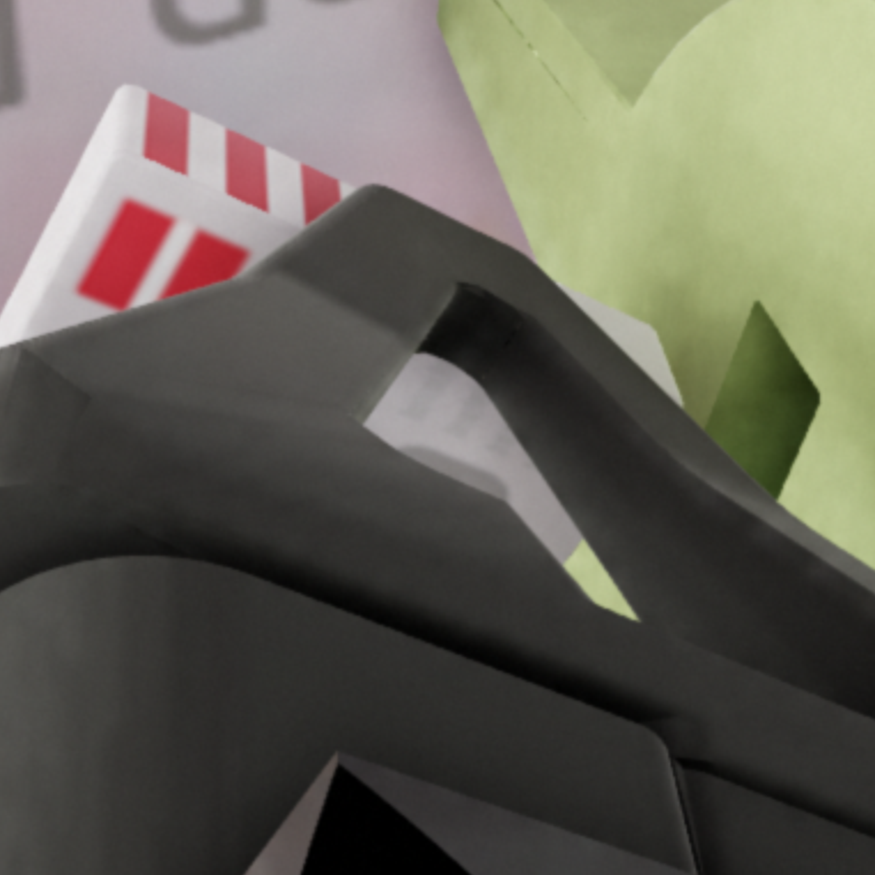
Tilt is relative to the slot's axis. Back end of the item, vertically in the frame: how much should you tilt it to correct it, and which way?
21°, down
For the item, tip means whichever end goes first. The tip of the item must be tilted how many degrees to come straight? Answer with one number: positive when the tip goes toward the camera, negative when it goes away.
+5°
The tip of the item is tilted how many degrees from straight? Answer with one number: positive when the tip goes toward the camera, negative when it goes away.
-5°
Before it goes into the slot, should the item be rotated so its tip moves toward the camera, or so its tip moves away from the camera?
It should be rotated so its tip moves toward the camera.
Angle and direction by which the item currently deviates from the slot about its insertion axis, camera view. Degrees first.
2° counterclockwise
